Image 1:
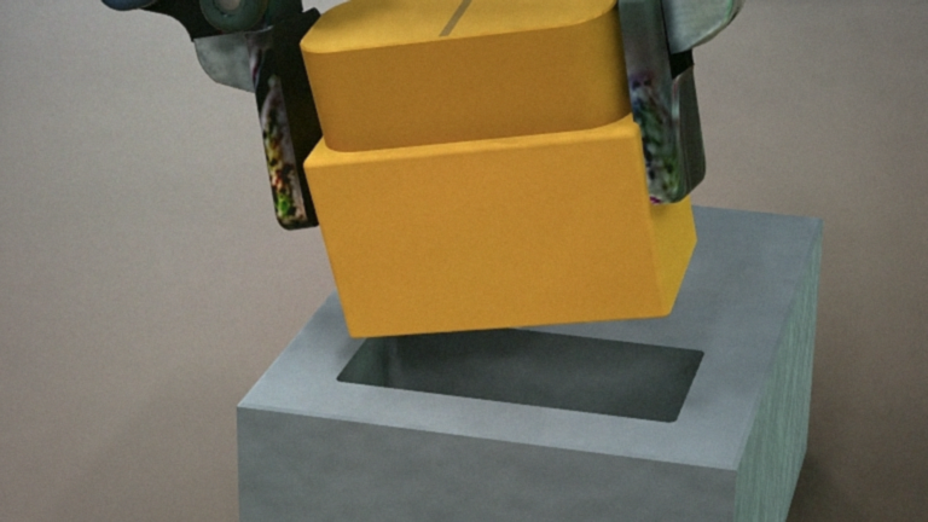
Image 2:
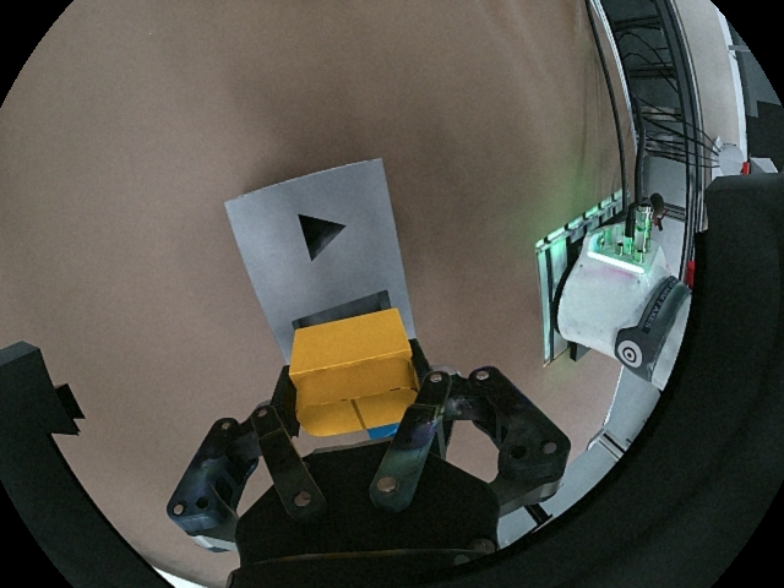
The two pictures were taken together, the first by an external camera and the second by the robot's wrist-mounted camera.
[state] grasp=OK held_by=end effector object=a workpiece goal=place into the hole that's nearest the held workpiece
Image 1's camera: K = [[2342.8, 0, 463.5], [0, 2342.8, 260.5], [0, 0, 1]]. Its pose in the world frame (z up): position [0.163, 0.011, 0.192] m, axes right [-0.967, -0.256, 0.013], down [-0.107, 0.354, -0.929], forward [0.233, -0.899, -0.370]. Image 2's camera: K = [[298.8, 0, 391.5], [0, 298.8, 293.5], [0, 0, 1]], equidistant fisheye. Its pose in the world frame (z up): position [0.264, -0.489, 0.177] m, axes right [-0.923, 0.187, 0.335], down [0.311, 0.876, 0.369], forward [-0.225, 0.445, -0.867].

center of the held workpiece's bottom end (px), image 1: [524, 288]
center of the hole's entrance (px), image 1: [522, 365]
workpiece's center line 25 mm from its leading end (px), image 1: [498, 169]
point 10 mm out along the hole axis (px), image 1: [524, 317]
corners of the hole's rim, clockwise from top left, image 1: [385, 313], [705, 350], [675, 423], [333, 381]
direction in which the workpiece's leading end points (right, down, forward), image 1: [0.21, 0.89, 0.42]
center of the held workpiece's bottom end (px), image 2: [351, 338]
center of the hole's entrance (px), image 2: [346, 327]
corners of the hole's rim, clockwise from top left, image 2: [290, 321], [387, 289], [396, 331], [308, 363]
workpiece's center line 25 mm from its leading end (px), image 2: [354, 368]
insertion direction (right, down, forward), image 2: [-0.34, -0.37, 0.87]
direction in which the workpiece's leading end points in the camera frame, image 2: [-0.16, -0.52, 0.84]
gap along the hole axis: 15.8 mm
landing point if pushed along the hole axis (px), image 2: [346, 326]
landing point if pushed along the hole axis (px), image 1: [523, 364]
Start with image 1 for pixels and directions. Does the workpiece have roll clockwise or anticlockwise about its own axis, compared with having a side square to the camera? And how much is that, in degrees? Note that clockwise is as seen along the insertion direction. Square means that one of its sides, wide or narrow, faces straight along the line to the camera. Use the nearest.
clockwise, 19°
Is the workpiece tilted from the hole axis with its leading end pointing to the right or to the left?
right
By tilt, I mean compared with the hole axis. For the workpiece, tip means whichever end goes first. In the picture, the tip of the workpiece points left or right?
right
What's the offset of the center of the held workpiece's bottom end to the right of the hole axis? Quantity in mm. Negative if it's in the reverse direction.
0.0
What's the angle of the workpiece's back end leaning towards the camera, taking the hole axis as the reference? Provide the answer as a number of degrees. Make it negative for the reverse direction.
+4
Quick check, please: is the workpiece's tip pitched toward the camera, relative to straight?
No
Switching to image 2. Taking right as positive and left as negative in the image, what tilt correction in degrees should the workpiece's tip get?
-12°
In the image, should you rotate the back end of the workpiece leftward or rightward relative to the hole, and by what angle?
Rightward, 12°
